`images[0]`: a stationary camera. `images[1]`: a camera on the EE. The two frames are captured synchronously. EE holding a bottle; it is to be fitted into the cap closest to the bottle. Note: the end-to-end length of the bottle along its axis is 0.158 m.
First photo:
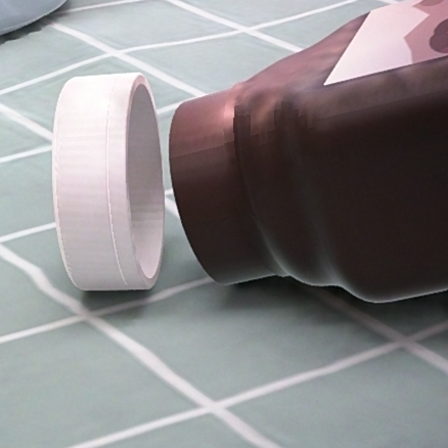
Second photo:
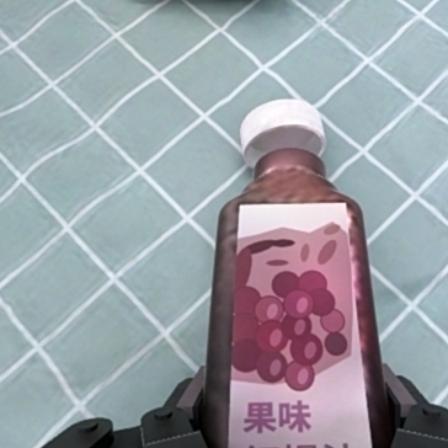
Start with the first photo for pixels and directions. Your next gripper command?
Swing the bottle's tail end 10 degrees down in the image and 13 degrees farther from the camera, pivoting on its leading end. Move the bottle 2.6 mm up in the image and 1.6 mm closer to the camera. Then slide it straight in.
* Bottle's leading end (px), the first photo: (208, 192)
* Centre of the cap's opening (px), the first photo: (145, 180)
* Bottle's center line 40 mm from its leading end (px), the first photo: (411, 145)
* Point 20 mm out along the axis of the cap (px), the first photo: (251, 176)
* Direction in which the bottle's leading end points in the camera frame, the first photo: [-0.88, 0.22, 0.42]
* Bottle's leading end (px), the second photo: (289, 175)
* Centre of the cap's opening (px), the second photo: (284, 151)
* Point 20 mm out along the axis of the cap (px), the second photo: (291, 188)
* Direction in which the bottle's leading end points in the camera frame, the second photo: [-0.02, -0.89, 0.46]
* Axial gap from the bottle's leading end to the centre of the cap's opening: 11.6 mm
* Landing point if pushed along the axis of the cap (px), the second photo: (286, 155)
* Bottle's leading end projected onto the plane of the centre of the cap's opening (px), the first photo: (147, 194)
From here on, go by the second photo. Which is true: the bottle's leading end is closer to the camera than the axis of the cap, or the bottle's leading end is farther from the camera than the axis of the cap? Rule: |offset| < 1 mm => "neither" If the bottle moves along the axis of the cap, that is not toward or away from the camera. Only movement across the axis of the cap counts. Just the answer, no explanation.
Farther
